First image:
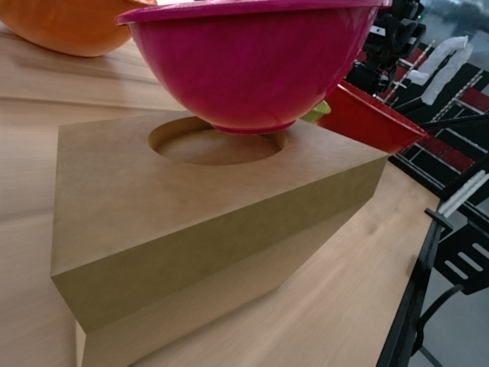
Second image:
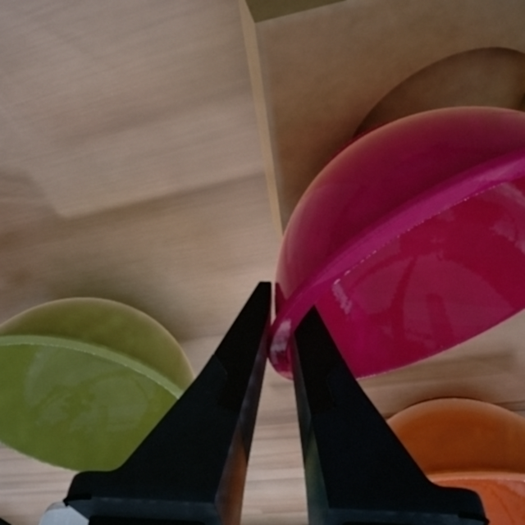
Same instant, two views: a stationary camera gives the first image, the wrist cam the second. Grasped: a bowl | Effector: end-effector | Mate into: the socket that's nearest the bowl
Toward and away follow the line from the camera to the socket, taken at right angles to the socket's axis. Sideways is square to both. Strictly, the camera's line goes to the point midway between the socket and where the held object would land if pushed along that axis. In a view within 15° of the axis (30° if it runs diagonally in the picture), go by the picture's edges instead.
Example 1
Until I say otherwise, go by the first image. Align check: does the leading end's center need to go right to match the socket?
no
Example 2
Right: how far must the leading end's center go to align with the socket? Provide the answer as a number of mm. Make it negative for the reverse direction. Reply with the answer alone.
-19
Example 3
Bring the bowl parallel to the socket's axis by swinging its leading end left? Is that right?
yes
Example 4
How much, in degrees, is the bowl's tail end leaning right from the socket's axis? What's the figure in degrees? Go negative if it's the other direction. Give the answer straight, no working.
-5
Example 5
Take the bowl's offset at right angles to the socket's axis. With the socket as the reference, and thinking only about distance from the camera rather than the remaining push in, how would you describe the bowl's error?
Further from the camera than the target
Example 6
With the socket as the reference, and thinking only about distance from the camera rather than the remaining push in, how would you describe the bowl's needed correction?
Closer to the camera
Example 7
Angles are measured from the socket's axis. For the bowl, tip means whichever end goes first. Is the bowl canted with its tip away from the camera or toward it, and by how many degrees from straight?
Tip away from the camera, 2°
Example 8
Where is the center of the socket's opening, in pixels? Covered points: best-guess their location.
(219, 134)
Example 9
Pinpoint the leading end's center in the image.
(253, 118)
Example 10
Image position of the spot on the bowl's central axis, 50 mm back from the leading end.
(249, 13)
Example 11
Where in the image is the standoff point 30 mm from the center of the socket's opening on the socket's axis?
(217, 72)
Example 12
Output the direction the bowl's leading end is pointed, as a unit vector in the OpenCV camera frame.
[0.05, 0.83, 0.55]
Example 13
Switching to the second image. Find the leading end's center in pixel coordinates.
(377, 176)
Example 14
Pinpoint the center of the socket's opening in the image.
(440, 142)
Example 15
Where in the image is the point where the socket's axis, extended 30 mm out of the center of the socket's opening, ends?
(481, 205)
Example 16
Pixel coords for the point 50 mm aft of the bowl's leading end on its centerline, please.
(451, 292)
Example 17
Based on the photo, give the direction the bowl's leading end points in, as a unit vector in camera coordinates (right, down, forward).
[-0.32, -0.79, 0.52]
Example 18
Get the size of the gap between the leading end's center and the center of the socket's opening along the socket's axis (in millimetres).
4 mm
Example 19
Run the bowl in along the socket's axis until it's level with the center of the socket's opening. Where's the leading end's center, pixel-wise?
(373, 168)
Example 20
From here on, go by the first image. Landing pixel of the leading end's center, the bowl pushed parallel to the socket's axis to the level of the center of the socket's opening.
(252, 124)
